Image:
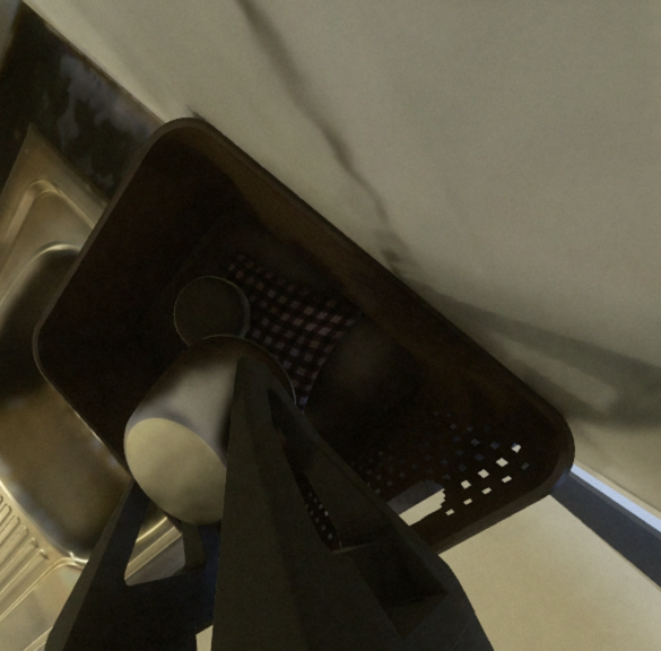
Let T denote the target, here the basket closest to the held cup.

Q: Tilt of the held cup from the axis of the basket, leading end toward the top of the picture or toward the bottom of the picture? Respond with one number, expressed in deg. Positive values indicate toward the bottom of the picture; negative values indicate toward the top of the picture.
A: -9
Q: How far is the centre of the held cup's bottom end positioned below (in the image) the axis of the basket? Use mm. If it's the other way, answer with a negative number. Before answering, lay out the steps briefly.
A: Leading end at [232, 393], basket at [230, 387]
Gap along the axis ≈ 6.0 mm
Pushed straight in, it lands at [235, 389]
Its miss has a component of 1.3 px toward the bottom of the picture
Scale that way ≈ 1.75 px/mm
Offset = 1.3 / 1.75 = 0.7 mm
Final answer: 0.7
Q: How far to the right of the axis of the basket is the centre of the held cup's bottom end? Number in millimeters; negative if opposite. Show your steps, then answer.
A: Leading end at [232, 393], basket at [230, 387]
Gap along the axis ≈ 6.0 mm
Pushed straight in, it lands at [235, 389]
Its miss has a component of 5.1 px to the right
Scale that way ≈ 1.77 px/mm
Offset = 5.1 / 1.77 = 2.9 mm
Final answer: 2.9
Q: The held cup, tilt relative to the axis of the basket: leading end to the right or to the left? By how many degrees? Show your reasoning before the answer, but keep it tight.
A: Leading end at [232, 393]
50 mm back along its center line: [178, 467]
If it were straight, that would be at [191, 451]
The difference has a component of 14.3 px to the left
At about 2.72 px/mm, that's 14.3 / 2.72 = 5.3 mm
Its rear end leans asin(5.3 / 50) = 6° that way, so its leading end points to the right
Final answer: 6° right
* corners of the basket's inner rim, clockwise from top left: [175, 105], [597, 456], [276, 626], [31, 349]
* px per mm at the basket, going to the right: 1.8
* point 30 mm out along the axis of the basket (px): [210, 412]
